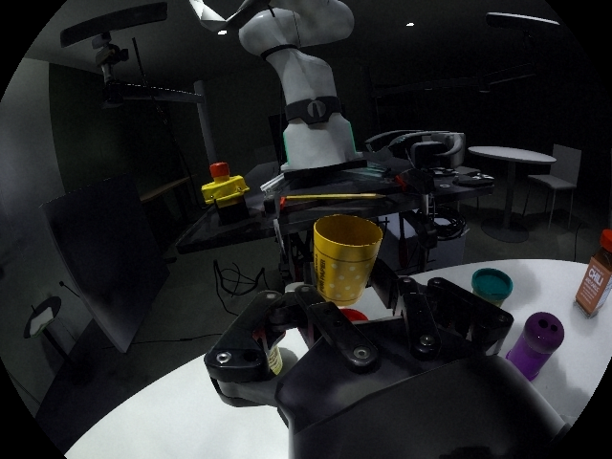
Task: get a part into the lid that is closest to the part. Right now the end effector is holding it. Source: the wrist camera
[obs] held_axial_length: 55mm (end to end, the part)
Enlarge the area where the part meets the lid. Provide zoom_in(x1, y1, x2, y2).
zoom_in(250, 170, 450, 370)
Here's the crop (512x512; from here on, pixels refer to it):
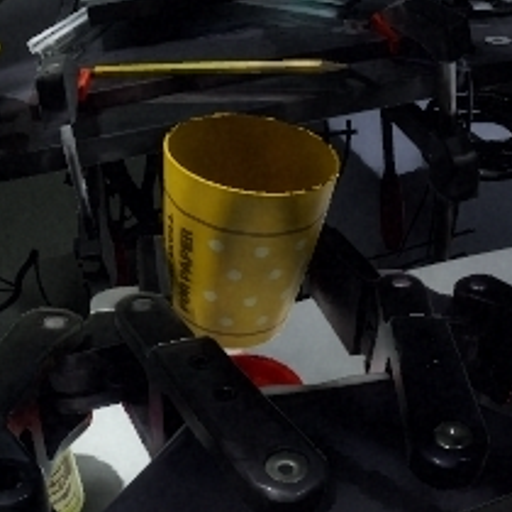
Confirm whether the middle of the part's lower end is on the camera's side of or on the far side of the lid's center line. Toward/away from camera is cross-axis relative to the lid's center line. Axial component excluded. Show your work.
Lower end at [227, 309], lid at [234, 404]
Gap along the axis ≈ 37.8 mm
Pushed straight in, it lands at [236, 391]
Its miss has a component of 12.6 px away from the camera
Scale that way ≈ 2.11 px/mm
Offset = 12.6 / 2.11 = 6.0 mm
=> Far side
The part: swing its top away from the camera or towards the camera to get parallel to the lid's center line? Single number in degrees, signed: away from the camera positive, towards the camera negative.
3
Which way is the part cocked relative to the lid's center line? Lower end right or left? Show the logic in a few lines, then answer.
Lower end at [227, 309]
50 mm back along its center line: [251, 166]
If it were straight, that would be at [207, 164]
The difference has a component of 42.4 px right
At about 3.76 px/mm, that's 42.4 / 3.76 = 11.3 mm
Its top leans asin(11.3 / 50) = 13° that way, so its lower end points left
=> Left
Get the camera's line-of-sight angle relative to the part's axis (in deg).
49°
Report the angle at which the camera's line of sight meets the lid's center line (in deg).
41°
